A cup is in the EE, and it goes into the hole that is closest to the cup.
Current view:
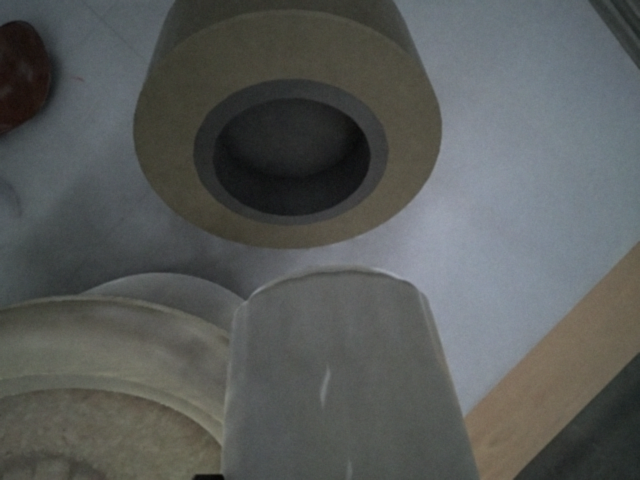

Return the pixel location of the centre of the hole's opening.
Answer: (292, 166)
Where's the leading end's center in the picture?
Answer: (329, 308)
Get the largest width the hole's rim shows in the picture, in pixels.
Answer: 159
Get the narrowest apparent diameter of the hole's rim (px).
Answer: 118
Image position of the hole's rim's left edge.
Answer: (214, 171)
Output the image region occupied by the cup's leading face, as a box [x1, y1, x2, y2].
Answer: [243, 263, 414, 341]
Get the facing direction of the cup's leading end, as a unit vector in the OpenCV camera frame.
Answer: [-0.08, -0.81, 0.58]
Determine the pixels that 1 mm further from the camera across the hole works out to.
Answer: 1.8
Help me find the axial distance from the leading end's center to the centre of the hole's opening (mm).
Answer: 67
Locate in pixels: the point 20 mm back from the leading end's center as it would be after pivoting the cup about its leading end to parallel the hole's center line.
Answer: (336, 370)
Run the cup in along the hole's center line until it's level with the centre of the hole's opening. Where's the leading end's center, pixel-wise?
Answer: (315, 165)
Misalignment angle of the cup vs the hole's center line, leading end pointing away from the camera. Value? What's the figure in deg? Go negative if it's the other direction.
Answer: 0
